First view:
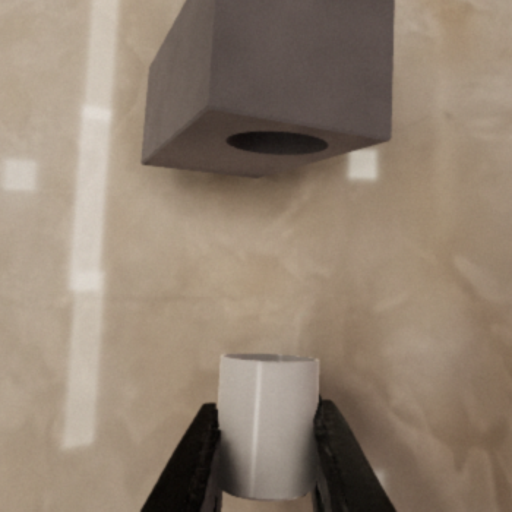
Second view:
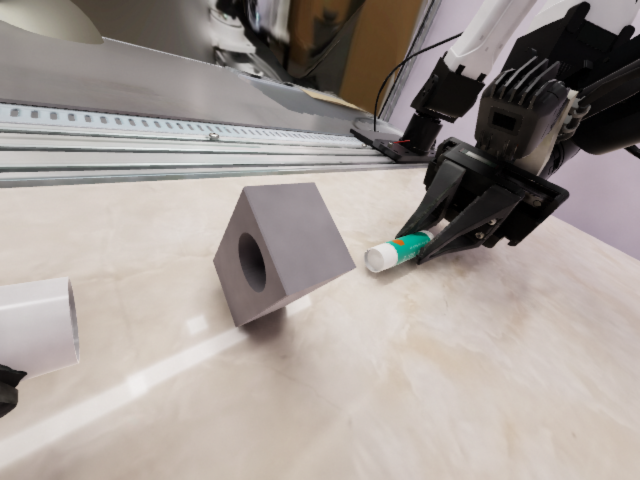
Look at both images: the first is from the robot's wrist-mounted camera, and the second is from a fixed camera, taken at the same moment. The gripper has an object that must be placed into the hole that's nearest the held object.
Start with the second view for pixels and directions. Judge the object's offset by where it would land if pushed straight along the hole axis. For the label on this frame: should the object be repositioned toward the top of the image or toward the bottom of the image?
Top
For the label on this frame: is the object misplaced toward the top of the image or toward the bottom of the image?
Bottom
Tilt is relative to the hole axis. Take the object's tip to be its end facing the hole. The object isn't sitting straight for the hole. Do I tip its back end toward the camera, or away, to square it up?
Away
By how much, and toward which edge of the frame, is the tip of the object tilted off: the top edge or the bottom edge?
5.3° toward the bottom edge
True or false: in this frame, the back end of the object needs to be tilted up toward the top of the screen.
False
